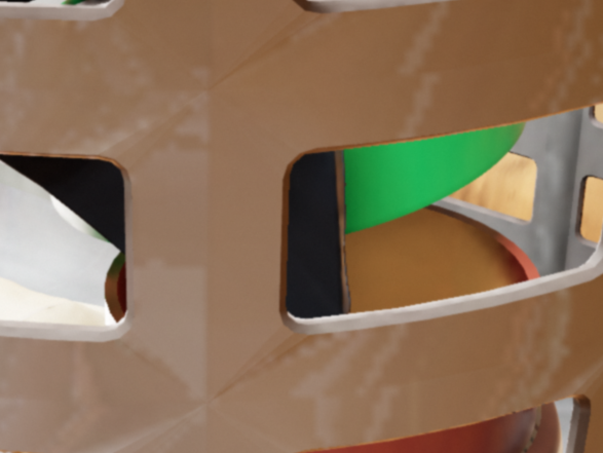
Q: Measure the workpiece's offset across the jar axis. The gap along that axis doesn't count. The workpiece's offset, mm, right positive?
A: -5 mm
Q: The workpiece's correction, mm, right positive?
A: 5 mm
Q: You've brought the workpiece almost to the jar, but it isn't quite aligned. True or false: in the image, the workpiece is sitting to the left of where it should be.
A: True
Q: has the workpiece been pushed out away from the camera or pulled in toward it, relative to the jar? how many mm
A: pushed out away from the camera, 16 mm
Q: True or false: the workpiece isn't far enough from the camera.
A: False
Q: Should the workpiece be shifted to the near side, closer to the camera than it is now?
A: Yes
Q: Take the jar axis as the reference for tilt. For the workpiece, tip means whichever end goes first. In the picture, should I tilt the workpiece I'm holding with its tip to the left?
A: Yes
